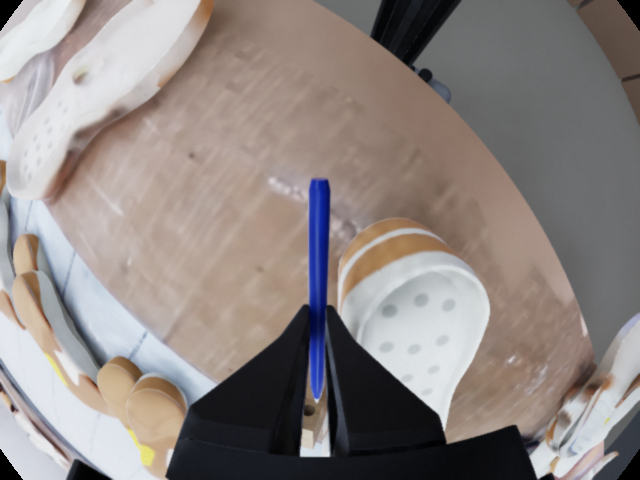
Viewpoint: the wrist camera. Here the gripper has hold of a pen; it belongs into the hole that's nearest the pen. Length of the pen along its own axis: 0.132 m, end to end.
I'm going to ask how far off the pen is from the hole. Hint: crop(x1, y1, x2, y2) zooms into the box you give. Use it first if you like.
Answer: crop(270, 350, 370, 450)
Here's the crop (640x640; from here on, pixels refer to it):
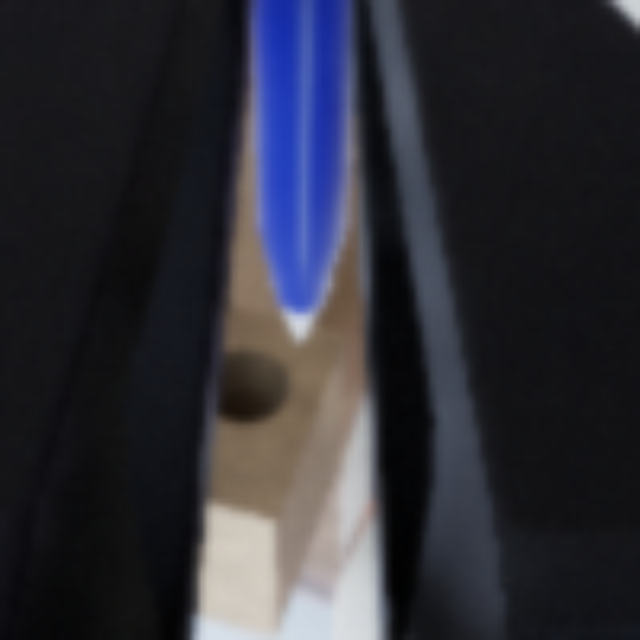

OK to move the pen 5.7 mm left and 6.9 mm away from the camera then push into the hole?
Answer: Yes. It's already straight, so go ahead.

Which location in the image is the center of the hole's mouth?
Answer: (245, 385)

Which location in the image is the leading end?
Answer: (300, 336)

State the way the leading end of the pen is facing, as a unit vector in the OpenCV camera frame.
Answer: [-0.01, 0.92, 0.39]

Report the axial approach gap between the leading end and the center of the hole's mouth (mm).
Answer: 23.1 mm

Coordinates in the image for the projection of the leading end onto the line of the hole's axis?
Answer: (242, 279)

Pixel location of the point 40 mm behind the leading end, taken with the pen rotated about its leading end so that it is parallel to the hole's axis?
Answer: (306, 91)

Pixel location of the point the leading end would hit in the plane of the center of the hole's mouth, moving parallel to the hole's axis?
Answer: (298, 438)
